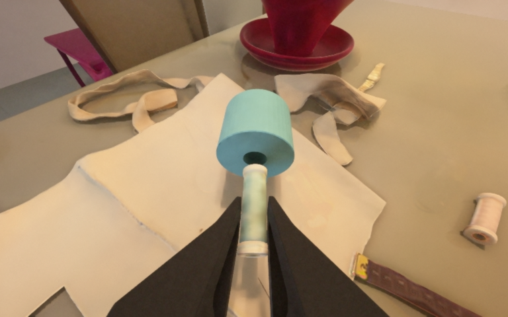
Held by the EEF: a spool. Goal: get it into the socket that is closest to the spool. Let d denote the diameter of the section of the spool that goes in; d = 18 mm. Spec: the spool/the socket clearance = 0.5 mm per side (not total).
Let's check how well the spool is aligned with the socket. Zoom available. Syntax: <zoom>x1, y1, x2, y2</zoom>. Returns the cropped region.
<zoom>200, 140, 370, 310</zoom>
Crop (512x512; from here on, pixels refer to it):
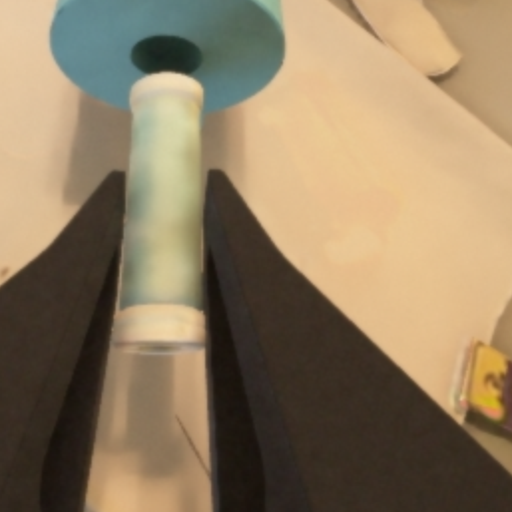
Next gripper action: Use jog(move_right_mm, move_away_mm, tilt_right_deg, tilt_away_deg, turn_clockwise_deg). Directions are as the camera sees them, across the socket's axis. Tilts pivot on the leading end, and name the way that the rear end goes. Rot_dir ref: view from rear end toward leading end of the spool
jog(-0.6, 0.3, -1, -1, 0)
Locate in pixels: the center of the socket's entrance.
(166, 57)
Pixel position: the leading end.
(166, 90)
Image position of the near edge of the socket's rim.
(167, 34)
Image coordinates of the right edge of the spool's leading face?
(203, 91)
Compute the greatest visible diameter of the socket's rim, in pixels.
72 px
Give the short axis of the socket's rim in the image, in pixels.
43 px
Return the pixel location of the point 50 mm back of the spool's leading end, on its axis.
(161, 309)
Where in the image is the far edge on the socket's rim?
(165, 78)
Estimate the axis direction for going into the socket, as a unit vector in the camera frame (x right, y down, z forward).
[0.05, -0.80, 0.60]
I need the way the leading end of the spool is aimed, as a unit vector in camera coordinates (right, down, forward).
[0.03, -0.81, 0.58]
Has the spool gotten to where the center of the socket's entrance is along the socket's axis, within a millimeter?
no
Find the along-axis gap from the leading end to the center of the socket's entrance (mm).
10 mm
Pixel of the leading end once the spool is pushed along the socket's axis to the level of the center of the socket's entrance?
(168, 57)
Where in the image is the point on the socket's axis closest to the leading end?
(164, 90)
